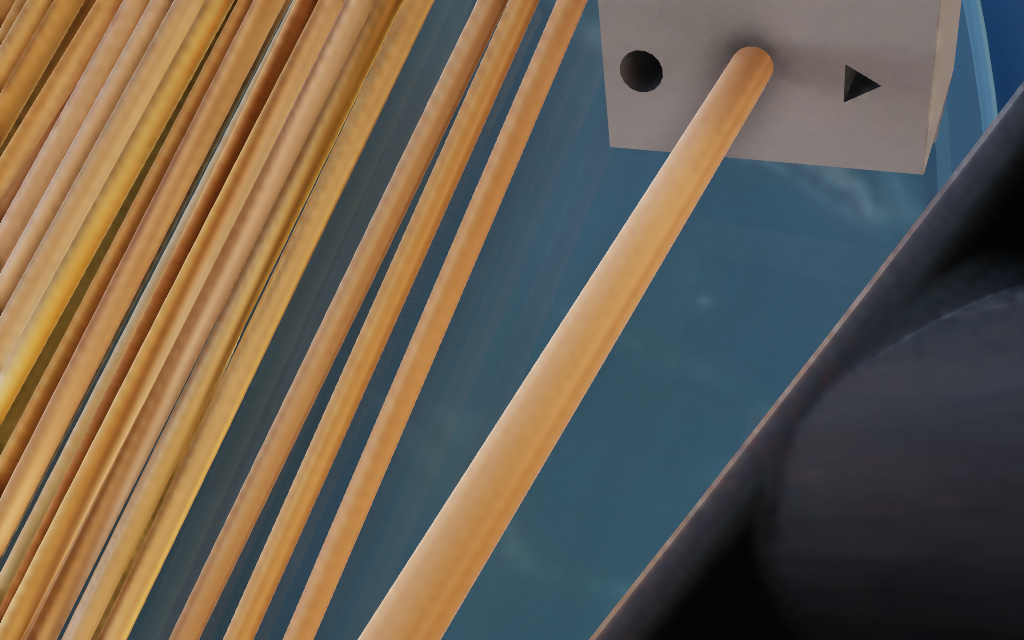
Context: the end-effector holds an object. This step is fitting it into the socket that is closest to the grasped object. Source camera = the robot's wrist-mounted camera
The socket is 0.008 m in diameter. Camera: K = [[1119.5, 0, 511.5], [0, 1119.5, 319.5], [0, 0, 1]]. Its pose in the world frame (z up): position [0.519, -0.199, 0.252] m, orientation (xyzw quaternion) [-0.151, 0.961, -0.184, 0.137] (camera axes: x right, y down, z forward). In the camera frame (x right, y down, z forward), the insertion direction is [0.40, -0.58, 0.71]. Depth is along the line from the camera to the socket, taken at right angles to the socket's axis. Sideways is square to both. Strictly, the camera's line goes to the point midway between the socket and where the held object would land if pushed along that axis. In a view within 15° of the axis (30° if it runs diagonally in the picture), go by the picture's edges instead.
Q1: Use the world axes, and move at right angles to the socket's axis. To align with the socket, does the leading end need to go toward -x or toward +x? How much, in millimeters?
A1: +x, 2 mm
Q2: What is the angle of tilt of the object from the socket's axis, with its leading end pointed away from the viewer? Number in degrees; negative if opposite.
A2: -1
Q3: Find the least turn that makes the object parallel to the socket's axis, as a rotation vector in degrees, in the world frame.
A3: [0, 0, 1]
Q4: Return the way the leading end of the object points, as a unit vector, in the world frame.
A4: [-0.01, -0.87, -0.48]
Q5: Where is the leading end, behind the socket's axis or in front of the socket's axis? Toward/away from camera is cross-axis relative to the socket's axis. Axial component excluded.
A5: in front
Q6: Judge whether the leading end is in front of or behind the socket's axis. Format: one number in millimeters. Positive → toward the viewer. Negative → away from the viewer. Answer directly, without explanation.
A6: 4
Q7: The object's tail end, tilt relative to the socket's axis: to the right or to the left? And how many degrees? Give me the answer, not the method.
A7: 0°
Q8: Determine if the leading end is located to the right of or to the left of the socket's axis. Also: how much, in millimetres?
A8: 0 mm
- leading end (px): (752, 65)
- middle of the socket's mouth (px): (744, 77)
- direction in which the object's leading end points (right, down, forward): [0.41, -0.58, 0.70]
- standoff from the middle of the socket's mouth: 3 mm
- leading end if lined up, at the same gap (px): (740, 84)
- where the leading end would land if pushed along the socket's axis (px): (756, 58)
